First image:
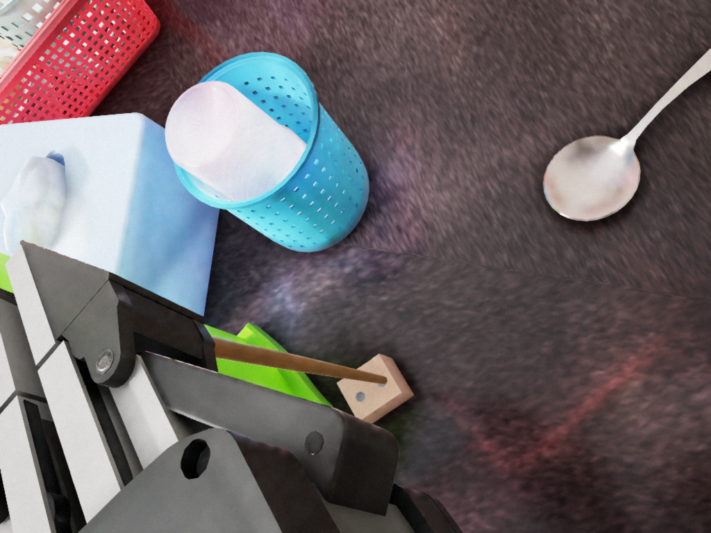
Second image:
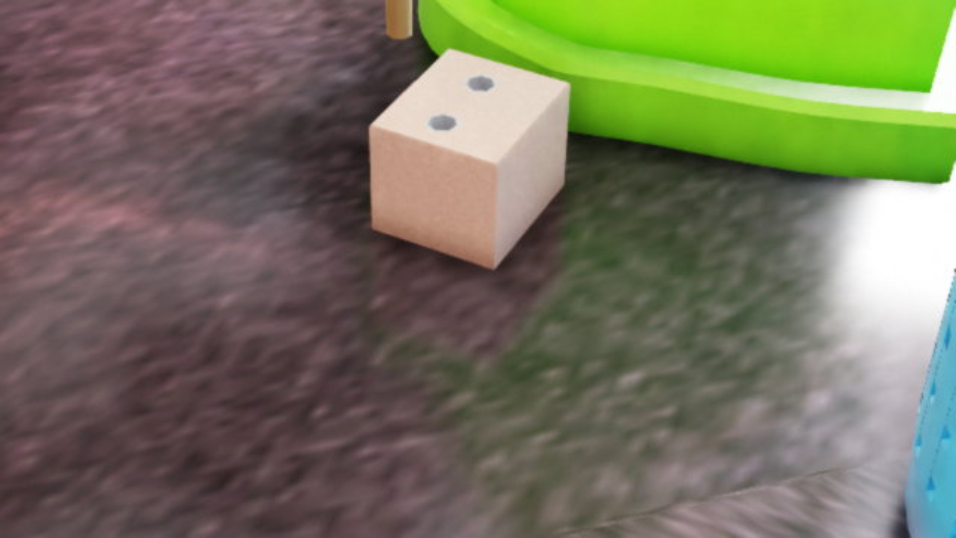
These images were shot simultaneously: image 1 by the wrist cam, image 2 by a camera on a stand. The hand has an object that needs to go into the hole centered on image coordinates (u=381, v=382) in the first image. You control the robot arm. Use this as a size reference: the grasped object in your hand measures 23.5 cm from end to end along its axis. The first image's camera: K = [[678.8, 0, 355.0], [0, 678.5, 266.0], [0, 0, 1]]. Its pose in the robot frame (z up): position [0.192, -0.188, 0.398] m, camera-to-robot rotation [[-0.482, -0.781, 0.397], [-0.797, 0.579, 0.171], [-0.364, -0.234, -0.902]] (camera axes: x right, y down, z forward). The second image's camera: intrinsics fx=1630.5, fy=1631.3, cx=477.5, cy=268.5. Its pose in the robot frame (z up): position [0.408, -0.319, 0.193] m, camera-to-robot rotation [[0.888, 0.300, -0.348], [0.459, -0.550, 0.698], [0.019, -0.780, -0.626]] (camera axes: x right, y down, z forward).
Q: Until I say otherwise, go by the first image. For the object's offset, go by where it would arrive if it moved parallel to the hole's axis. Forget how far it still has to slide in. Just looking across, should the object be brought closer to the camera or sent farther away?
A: farther away

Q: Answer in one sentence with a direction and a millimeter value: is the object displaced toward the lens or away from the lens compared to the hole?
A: It is displaced 8.3 mm toward the lens.

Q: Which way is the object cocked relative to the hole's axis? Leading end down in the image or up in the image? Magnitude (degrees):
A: Up, 1°

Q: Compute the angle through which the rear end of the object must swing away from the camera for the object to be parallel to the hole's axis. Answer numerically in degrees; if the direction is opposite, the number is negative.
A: 0

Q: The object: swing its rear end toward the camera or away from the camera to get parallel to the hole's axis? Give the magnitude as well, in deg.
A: 0°

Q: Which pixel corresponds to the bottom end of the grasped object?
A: (383, 380)

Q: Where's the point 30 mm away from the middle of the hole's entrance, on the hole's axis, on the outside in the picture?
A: (363, 377)

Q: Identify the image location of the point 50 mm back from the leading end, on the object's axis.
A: (348, 373)

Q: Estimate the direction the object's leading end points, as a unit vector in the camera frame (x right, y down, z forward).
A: [0.37, 0.22, 0.90]

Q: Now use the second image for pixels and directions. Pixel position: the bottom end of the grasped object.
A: (399, 33)

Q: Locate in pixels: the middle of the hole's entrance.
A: (442, 122)

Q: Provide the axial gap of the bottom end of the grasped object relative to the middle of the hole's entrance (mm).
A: 21.1 mm

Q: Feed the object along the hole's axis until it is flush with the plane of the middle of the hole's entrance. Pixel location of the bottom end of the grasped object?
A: (400, 132)

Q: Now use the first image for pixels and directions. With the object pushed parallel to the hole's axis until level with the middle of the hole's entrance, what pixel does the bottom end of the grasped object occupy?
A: (395, 383)
